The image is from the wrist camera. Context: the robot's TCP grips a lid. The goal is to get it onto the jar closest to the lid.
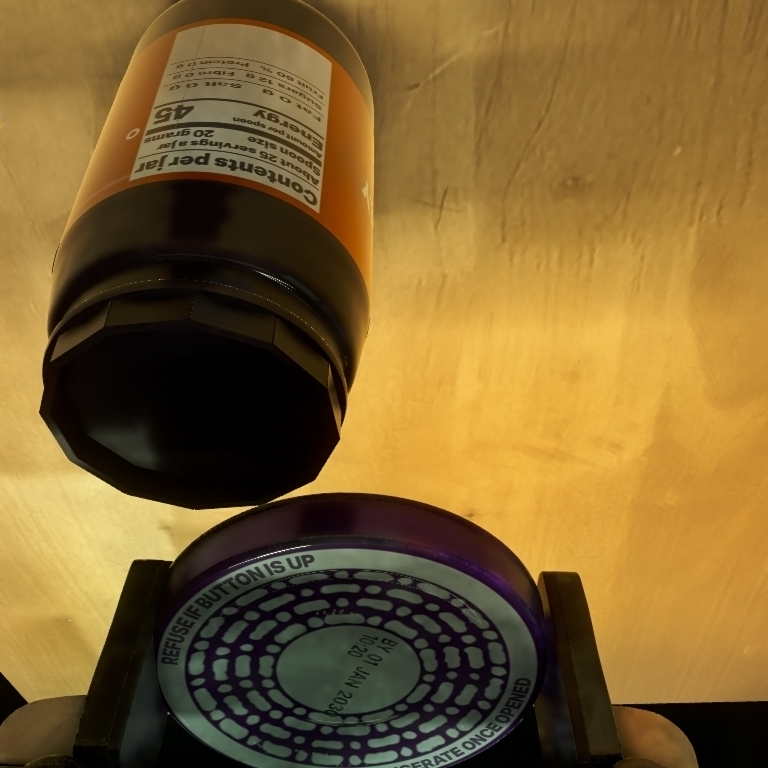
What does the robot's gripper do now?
Swing the lid's tail end 11.2° away from the viewer, pivoting on its leading end. Shift the lid 33.1 mm to the left. Then slide it straight on.

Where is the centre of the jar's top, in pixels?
[192, 426]

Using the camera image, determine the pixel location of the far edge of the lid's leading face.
[326, 740]

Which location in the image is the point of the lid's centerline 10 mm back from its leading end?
[348, 681]

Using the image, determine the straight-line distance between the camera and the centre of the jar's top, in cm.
18.3 cm

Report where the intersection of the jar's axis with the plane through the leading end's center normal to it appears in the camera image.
[155, 618]

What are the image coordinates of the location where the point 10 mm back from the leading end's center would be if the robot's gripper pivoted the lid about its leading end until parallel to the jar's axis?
[348, 687]

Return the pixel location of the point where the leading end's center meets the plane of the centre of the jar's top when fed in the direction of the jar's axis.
[354, 441]
